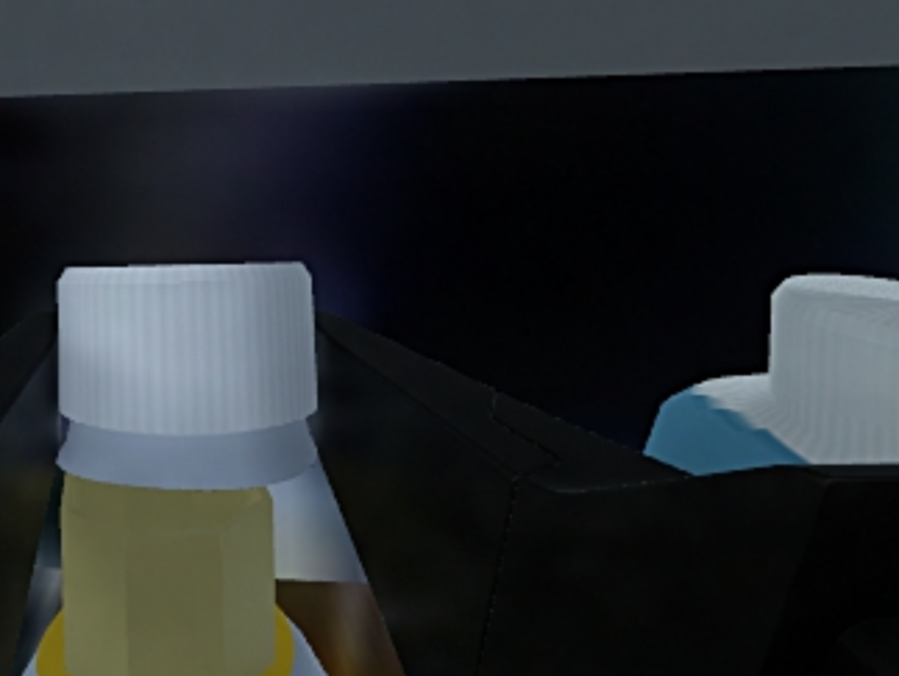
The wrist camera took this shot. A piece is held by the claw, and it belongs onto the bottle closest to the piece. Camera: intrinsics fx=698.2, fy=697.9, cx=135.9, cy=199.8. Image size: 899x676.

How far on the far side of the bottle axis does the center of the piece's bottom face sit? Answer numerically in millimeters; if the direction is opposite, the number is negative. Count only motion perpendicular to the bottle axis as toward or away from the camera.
0
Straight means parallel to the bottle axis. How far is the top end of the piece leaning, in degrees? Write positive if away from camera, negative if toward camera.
+8°
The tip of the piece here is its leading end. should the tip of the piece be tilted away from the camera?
yes
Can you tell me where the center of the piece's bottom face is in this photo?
(188, 449)
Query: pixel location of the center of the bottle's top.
(164, 484)
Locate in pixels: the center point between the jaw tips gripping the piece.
(170, 343)
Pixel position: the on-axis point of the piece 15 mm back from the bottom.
(185, 343)
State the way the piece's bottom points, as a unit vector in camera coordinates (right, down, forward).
[0.02, 1.00, -0.09]
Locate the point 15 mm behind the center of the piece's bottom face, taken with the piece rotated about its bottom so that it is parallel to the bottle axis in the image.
(186, 346)
